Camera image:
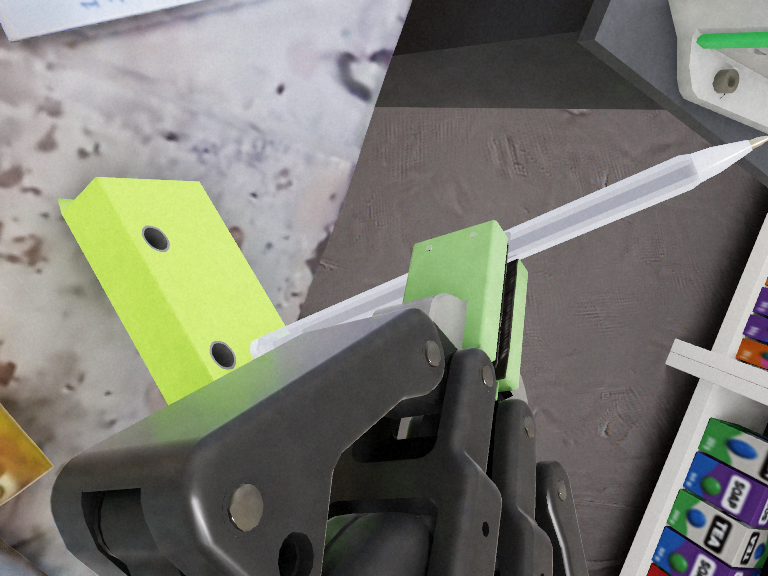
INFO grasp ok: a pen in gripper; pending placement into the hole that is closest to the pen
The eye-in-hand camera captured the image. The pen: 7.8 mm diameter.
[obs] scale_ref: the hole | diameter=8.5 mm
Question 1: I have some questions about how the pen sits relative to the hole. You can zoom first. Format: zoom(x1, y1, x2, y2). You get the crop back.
zoom(150, 290, 350, 490)
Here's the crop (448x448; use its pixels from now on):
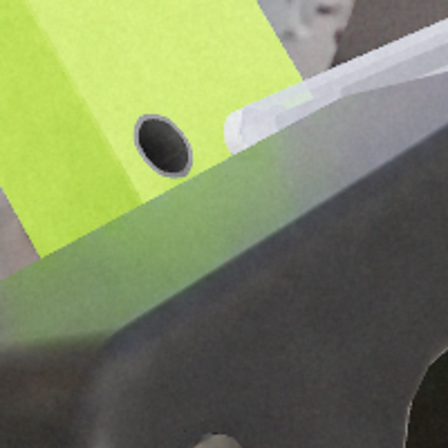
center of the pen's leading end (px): x=240, y=140
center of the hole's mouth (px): x=163, y=145
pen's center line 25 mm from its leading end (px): x=391, y=77
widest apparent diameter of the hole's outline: 64 px
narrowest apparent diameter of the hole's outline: 40 px
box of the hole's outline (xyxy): [138, 118, 188, 173]
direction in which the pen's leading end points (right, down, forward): [-0.84, 0.36, 0.42]
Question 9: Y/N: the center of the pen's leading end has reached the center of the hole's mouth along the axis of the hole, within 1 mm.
no
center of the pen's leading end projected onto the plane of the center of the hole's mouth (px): x=174, y=189
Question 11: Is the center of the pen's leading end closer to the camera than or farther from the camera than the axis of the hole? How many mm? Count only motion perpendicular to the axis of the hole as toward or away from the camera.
closer, 3.7 mm
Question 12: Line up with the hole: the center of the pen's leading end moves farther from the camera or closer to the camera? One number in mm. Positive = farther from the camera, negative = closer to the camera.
3.7
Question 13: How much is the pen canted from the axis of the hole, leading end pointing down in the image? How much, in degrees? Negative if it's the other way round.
-11
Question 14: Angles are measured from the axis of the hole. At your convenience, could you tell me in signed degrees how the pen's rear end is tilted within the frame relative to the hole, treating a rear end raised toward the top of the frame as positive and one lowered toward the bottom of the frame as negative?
-11°
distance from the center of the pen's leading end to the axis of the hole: 6.8 mm
